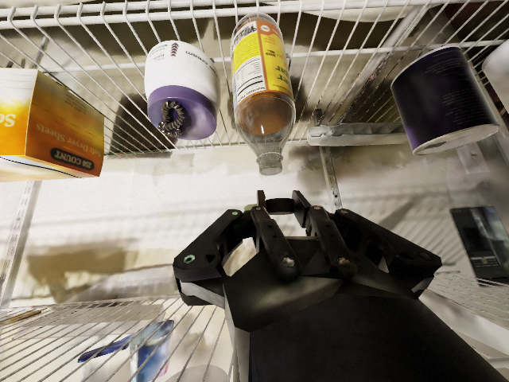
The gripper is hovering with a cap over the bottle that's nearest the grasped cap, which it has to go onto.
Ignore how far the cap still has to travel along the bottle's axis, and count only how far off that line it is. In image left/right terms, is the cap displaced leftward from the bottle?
No

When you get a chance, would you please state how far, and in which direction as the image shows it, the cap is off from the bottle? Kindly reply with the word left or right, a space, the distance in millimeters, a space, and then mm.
right 5.5 mm

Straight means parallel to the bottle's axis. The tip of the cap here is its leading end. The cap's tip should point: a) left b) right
a

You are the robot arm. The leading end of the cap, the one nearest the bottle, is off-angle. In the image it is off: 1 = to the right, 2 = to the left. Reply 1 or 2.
1

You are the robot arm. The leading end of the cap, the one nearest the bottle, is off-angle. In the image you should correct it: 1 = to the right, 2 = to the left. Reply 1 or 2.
2
